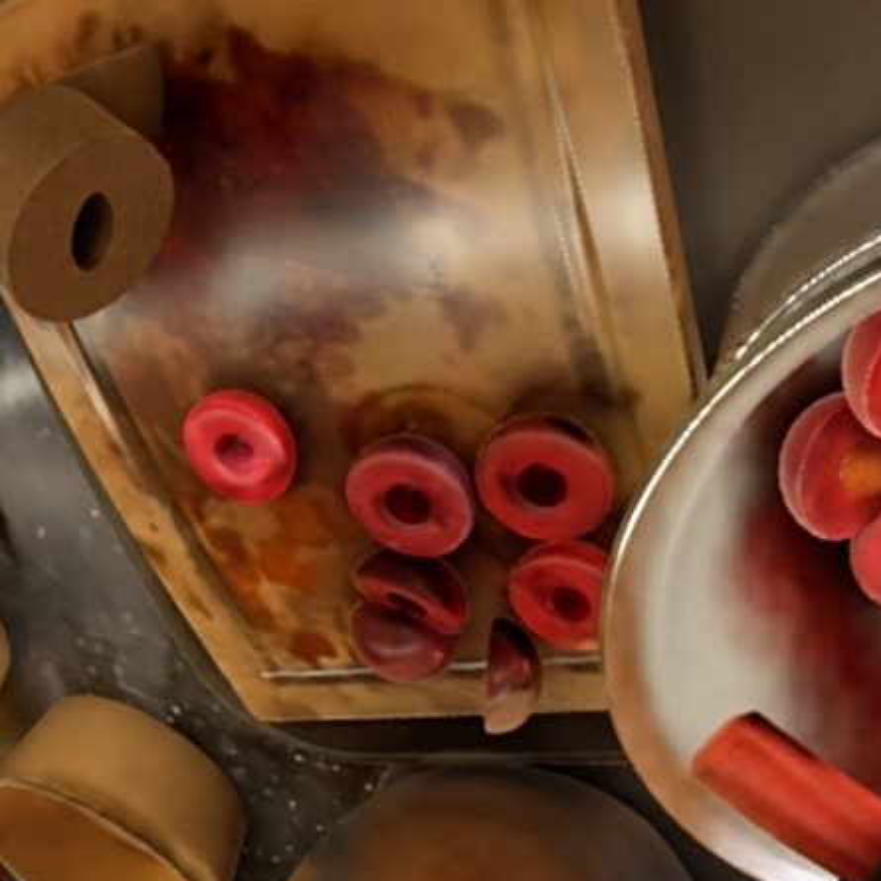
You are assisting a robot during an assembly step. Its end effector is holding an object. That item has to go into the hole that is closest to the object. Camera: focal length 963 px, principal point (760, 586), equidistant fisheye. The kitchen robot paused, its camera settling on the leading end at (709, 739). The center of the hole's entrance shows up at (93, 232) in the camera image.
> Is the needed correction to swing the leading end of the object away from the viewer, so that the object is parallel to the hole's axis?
Yes

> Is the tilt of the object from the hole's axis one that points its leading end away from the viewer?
No

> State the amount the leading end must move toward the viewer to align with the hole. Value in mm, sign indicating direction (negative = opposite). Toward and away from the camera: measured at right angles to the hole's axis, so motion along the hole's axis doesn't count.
-7

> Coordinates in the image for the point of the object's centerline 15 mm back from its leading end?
(800, 800)

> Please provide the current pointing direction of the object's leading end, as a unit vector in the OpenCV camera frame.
[-0.81, -0.58, -0.11]

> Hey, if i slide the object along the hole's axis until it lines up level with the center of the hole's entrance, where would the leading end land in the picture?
(73, 218)

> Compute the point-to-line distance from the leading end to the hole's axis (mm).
7 mm
